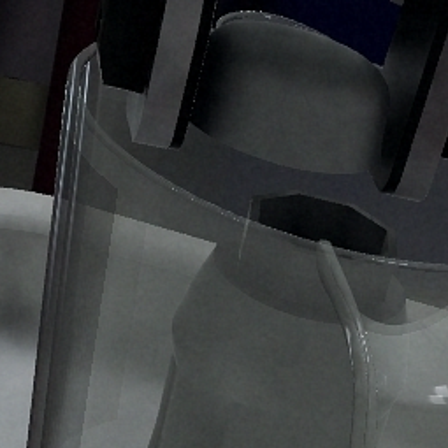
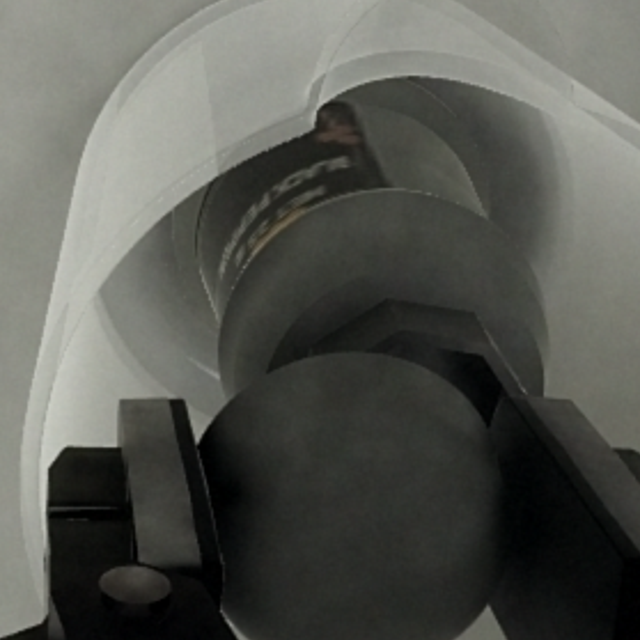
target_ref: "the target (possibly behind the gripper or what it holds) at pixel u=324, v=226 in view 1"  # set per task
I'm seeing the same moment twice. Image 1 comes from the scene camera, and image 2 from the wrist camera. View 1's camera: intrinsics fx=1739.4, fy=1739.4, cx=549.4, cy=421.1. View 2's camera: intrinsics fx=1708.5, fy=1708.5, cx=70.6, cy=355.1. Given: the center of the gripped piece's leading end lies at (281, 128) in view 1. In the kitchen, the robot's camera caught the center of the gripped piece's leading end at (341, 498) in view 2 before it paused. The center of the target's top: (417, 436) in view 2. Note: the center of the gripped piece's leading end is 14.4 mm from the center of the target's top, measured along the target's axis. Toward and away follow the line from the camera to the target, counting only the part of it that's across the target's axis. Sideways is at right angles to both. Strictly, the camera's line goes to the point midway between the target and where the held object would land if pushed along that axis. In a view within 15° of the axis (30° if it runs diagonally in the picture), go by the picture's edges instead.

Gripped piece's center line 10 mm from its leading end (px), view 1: (298, 66)
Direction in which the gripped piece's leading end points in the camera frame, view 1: [-0.32, 0.85, 0.43]
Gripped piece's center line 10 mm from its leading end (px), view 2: (360, 548)
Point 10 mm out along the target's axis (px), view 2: (435, 481)
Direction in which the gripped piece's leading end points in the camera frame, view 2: [-0.03, -0.39, 0.92]
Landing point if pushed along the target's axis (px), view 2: (321, 430)
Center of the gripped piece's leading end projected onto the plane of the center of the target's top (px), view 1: (260, 213)
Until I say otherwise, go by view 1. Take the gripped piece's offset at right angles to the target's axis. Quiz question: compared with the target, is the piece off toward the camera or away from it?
Toward it
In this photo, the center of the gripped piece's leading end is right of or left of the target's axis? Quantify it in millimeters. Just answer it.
Left, 10 mm
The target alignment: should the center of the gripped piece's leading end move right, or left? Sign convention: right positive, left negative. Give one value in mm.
10
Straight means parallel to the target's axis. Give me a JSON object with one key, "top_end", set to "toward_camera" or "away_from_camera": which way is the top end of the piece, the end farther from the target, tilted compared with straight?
{"top_end": "away_from_camera"}
